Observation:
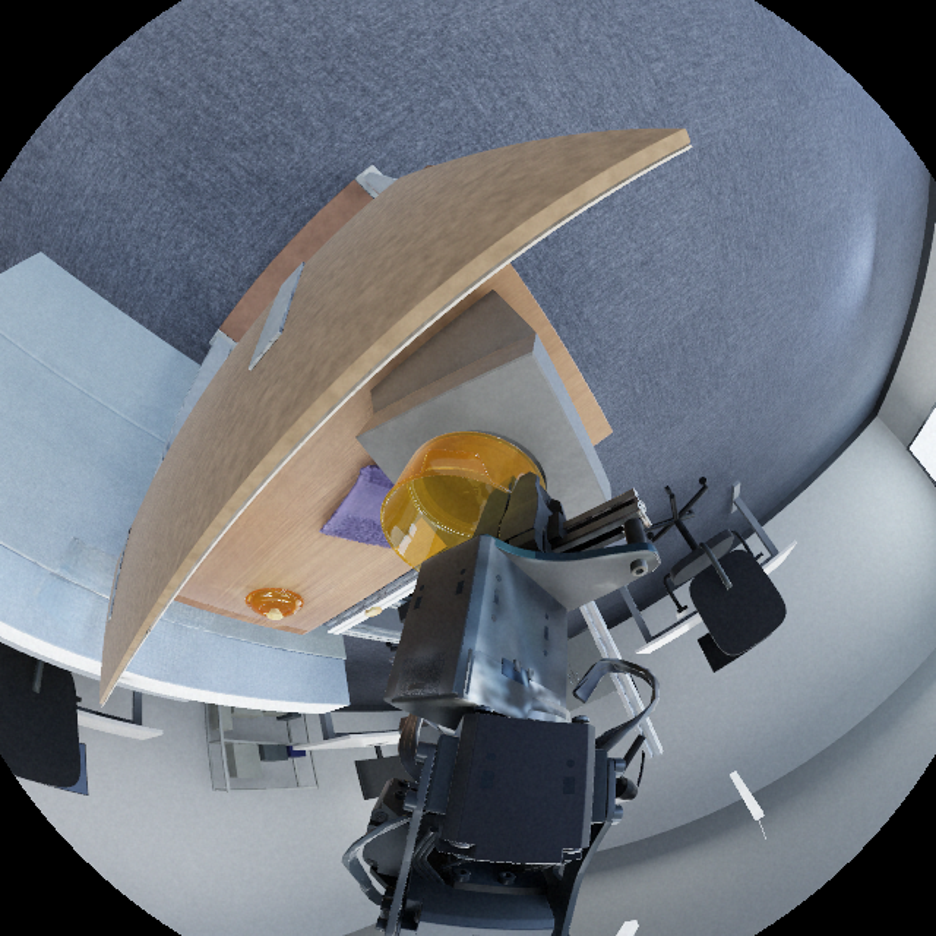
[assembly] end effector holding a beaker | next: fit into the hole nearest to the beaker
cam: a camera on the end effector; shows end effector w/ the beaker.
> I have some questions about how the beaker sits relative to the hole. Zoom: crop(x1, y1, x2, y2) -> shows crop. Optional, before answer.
crop(290, 280, 600, 590)
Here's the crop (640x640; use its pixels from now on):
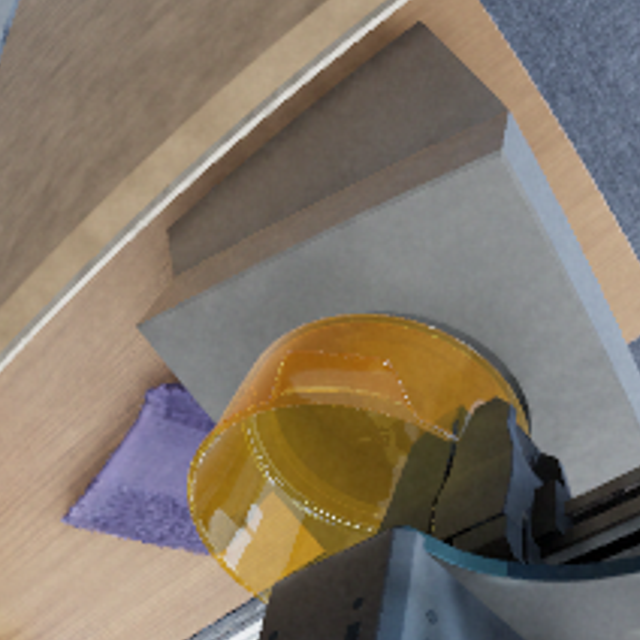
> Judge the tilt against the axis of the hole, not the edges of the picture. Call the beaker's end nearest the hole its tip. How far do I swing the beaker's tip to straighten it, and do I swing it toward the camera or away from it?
2°, toward the camera
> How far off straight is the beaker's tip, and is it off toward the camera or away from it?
2°, away from the camera
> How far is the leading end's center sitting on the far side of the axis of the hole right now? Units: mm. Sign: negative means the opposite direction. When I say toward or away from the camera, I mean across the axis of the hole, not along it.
-18.4
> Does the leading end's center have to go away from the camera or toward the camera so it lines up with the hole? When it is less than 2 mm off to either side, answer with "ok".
Away
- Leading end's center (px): (383,435)
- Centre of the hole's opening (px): (399,422)
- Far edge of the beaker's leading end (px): (357,526)
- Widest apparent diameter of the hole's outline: 261 px
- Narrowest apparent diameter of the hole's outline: 194 px
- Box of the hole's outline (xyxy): [274, 312, 530, 512]
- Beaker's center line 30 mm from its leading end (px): (359,512)
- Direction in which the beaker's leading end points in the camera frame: [0.21, -0.59, 0.78]
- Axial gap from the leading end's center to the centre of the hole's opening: 26.8 mm
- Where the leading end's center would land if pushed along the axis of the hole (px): (401,376)
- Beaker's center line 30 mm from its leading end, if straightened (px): (359,515)
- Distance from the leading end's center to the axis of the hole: 18.8 mm
